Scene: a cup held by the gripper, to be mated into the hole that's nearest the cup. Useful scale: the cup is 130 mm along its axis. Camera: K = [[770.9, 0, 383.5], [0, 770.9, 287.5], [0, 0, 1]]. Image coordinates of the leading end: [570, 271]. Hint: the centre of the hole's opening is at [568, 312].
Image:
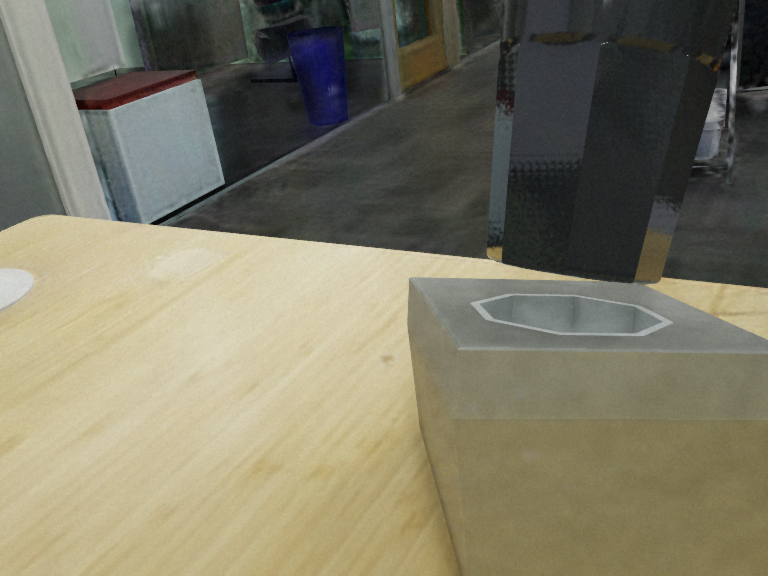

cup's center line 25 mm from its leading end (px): [583, 192]
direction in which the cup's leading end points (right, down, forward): [-0.13, 0.98, 0.12]
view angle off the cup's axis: 86 degrees
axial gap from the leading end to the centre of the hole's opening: 13 mm
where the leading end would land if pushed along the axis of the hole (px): [566, 312]
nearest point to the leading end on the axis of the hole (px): [571, 271]
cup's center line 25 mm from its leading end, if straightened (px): [576, 191]
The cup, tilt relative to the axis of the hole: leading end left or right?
left
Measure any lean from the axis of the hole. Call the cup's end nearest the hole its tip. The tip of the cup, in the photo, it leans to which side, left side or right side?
left
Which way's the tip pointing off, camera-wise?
Toward the camera.
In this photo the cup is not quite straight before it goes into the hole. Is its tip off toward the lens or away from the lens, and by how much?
Toward the lens, 5°
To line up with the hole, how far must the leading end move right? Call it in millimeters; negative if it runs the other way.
0
